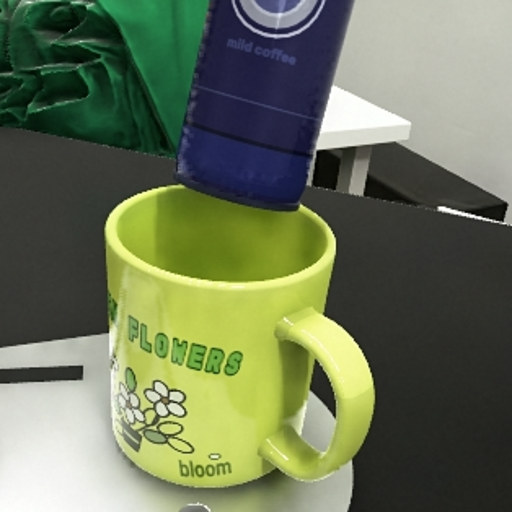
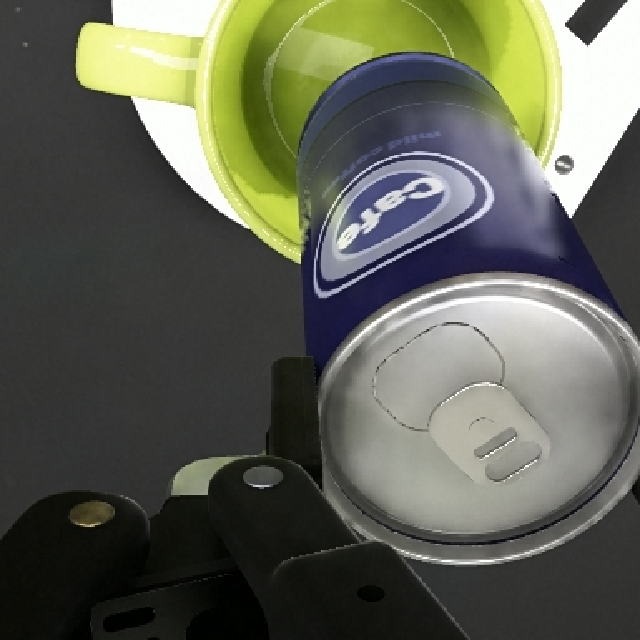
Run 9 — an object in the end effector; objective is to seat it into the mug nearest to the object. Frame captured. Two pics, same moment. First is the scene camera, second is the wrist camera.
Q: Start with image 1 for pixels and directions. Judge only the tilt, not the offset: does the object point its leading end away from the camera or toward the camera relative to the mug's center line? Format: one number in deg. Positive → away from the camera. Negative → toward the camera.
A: -15
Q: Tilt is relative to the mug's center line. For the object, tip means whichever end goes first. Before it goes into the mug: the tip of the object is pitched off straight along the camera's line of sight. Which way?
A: Toward the lens
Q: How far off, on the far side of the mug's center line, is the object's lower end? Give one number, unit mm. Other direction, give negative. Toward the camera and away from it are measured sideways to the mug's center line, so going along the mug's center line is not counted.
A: 14
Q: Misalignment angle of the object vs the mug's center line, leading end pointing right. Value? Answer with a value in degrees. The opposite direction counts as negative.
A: -9
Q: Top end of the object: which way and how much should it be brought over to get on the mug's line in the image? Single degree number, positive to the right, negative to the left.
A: -9°
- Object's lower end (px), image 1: (236, 192)
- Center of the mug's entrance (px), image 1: (224, 227)
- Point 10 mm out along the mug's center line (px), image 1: (225, 203)
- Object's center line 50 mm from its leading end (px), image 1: (268, 61)
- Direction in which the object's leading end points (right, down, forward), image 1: [-0.26, 0.93, 0.26]
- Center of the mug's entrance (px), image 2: (378, 100)
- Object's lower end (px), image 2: (406, 159)
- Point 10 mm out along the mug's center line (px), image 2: (380, 102)
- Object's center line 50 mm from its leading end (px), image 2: (434, 259)
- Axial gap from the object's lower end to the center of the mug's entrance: 9 mm
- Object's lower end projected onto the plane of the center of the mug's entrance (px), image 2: (404, 156)
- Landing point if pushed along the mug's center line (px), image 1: (234, 212)
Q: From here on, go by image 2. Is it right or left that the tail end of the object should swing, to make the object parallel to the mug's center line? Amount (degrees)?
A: Left, 3°
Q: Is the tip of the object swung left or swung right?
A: It's swung left.
